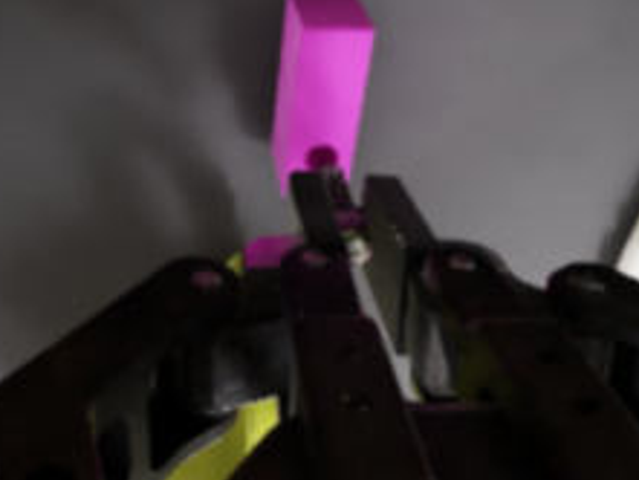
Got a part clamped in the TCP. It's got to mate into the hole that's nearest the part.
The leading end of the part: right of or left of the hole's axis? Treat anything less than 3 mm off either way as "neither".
neither

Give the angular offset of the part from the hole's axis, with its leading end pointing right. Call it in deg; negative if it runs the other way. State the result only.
2

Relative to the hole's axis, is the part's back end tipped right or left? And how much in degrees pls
Left, 2°

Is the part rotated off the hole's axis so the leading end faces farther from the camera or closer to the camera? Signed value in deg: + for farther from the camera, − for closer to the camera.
-1
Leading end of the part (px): [328, 177]
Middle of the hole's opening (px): [321, 158]
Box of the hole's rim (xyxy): [304, 144, 338, 172]
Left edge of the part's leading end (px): [312, 181]
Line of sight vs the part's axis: 41°
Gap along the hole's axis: 7.3 mm
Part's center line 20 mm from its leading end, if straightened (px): [346, 233]
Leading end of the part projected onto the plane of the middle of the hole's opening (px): [322, 159]
